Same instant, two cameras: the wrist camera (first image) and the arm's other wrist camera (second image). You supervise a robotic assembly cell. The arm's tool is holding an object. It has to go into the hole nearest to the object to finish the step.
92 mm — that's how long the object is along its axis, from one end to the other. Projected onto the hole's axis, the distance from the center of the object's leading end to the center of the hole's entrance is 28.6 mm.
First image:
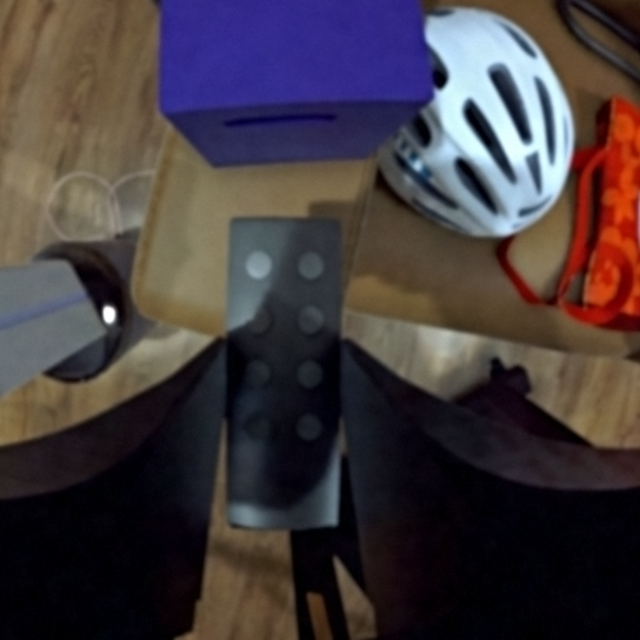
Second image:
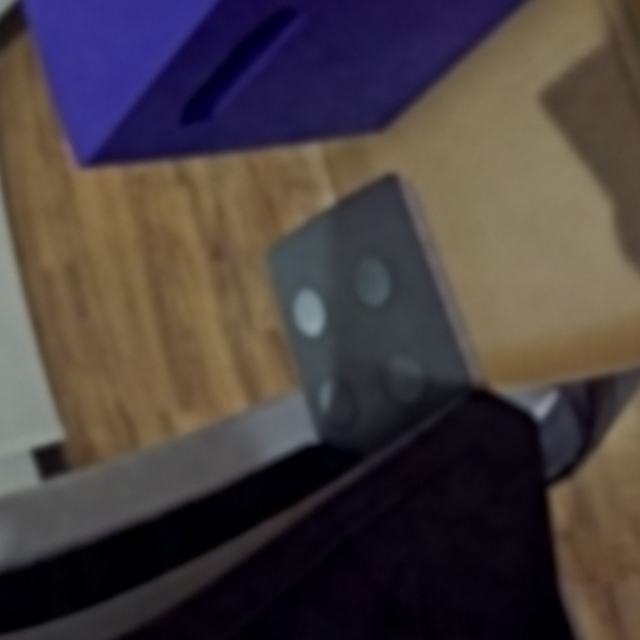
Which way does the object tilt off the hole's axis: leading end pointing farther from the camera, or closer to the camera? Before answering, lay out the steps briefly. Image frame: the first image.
If it were straight, the object would be seen about 88° from end-on
It's seen about 76° from end-on
Its back end leans 88 - 76 = 12° closer to the camera, so its leading end points farther from the camera
So: farther
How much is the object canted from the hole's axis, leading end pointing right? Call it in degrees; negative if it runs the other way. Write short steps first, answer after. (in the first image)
Leading end at [285, 219]
50 mm back along its center line: [283, 394]
If it were straight, that would be at [296, 385]
The difference has a component of 13.1 px left
At about 3.42 px/mm, that's 13.1 / 3.42 = 3.8 mm
Its back end leans asin(3.8 / 50) = 4° that way, so its leading end points right
So: +4
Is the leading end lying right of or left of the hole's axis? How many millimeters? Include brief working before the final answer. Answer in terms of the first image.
Leading end at [285, 219], hole at [279, 120]
Gap along the axis ≈ 28.6 mm
Pushed straight in, it lands at [279, 124]
Its miss has a component of 0.7 px left
Scale that way ≈ 3.43 px/mm
Offset = 0.7 / 3.43 = 0.2 mm
So: 0.2 mm left
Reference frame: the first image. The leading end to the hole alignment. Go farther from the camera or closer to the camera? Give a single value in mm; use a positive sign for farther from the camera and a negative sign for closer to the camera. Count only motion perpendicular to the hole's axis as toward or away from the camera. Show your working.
The first image: leading end at [285, 219], hole at [279, 120]
The second image: leading end at [330, 215], hole at [235, 71]
Let g be the gap along the axis, d the offset away from the first image's camera, and s the offset to the right in the first image
s ≈ -0.2 mm
In the first image it looks 28.7 mm out along the axis: 0.96 g + 0.27 d = 28.7
In the second image it looks 2.7 mm across the axis (right is positive): 0.68 d + 0.73 s = 2.7
Solving: g = 28.7 mm, d = 4.2 mm
So: -4.2
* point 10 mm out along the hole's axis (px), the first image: [281, 153]
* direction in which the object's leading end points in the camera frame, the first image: [0.01, -0.98, 0.18]
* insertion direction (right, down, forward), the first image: [-0.06, -1.00, -0.03]
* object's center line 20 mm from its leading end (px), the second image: [368, 333]
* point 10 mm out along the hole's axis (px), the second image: [261, 121]
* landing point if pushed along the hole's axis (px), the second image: [253, 71]
